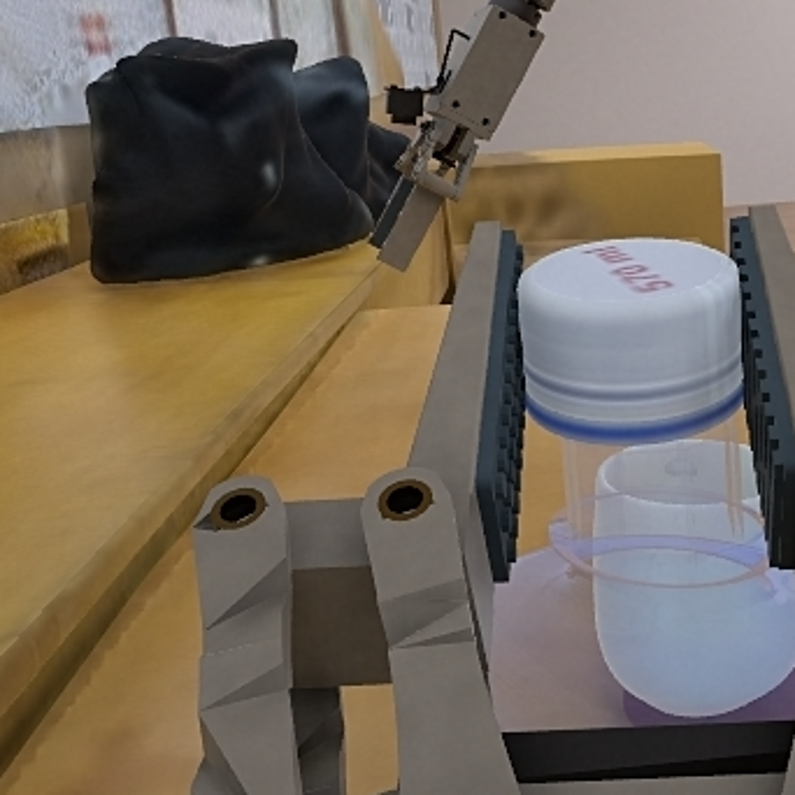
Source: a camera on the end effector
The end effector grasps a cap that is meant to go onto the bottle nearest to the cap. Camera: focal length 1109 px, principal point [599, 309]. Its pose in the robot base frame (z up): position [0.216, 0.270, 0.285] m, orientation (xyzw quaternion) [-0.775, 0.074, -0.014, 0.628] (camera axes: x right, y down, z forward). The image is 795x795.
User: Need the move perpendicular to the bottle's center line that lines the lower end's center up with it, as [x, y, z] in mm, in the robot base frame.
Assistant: [1.2, -3.1, 0.0]
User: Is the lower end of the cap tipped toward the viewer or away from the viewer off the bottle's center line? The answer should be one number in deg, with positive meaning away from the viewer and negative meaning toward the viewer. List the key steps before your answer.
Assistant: If it were straight, the cap would be seen about 73° from end-on
It's seen about 65° from end-on
Its rear end leans 73 - 65 = 8° toward the viewer, so its lower end points away from the viewer
=> 8
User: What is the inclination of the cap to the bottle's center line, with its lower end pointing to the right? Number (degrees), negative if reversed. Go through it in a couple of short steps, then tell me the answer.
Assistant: Lower end at [635, 396]
20 mm back along its center line: [627, 273]
If it were straight, that would be at [626, 268]
The difference has a component of 0.7 px to the right
At about 6.69 px/mm, that's 0.7 / 6.69 = 0.1 mm
Its rear end leans asin(0.1 / 20) = 0° that way
=> 0
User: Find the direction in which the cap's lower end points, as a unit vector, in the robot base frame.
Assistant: [0.02, 0.14, -0.99]
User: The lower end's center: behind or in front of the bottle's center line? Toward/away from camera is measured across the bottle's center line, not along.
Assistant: behind
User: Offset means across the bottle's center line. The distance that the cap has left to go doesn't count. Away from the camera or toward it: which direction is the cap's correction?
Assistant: Toward the camera.
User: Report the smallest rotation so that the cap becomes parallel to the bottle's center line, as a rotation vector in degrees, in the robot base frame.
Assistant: [-8, 1, 0]
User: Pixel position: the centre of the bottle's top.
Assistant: [647, 423]
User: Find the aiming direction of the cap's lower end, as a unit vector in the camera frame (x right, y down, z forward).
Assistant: [0.07, 0.94, 0.35]
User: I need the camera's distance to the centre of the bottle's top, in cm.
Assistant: 17.0 cm
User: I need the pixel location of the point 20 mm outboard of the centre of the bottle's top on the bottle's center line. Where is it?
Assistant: [639, 295]
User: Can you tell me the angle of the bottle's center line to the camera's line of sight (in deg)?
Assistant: 72
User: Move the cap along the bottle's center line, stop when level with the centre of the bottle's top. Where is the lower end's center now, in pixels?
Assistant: [636, 418]
